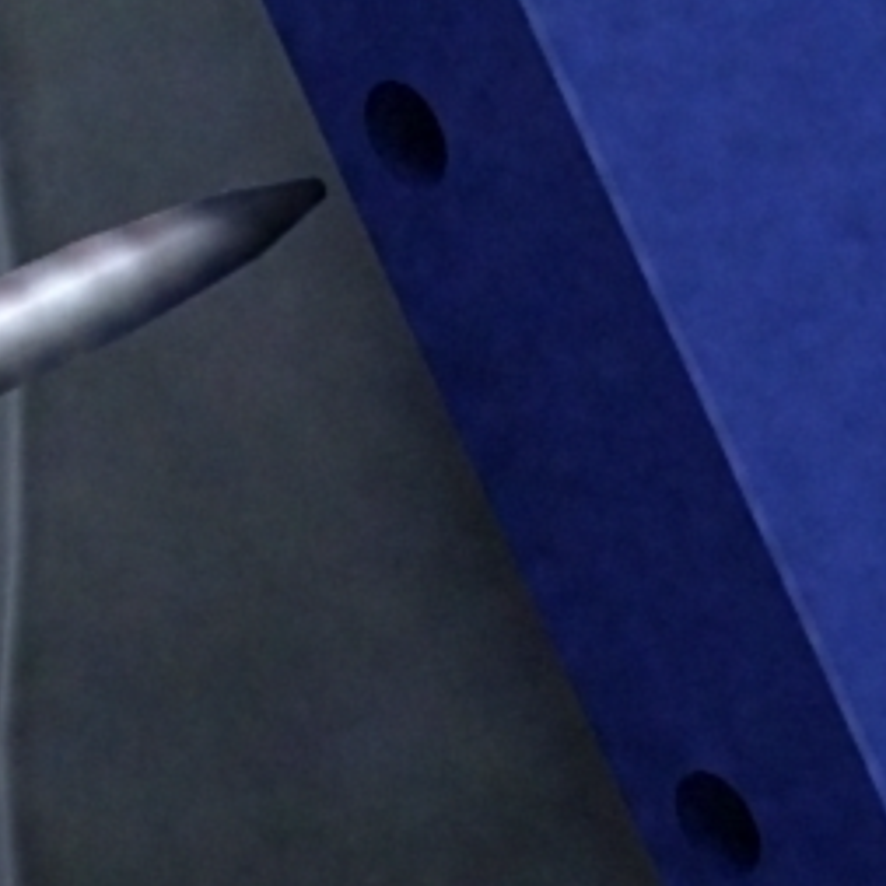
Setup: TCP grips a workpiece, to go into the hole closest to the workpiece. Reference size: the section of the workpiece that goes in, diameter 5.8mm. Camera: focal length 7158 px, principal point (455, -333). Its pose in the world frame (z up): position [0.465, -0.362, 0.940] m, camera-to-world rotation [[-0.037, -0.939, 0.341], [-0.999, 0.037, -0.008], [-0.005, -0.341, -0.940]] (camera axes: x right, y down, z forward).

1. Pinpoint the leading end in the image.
(318, 188)

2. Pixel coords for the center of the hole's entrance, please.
(405, 135)

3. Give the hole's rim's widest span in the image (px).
120 px

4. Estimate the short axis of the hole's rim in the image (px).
70 px

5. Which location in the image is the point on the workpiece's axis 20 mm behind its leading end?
(47, 316)

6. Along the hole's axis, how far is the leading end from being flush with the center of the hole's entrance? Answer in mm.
6 mm

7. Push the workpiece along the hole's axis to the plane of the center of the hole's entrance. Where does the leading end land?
(394, 150)

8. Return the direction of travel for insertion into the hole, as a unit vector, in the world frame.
[0.49, -0.73, -0.48]

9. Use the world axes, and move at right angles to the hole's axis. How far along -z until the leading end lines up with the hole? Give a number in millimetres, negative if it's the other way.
-1

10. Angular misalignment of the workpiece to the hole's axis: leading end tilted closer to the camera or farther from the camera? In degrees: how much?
Farther, 1 degree

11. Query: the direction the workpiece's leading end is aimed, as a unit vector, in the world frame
[0.47, -0.73, -0.49]

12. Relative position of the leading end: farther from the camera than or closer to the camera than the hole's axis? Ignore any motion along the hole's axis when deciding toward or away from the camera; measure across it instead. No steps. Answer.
Farther

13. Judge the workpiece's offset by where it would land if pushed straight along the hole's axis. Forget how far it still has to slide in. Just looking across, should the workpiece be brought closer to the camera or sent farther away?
closer
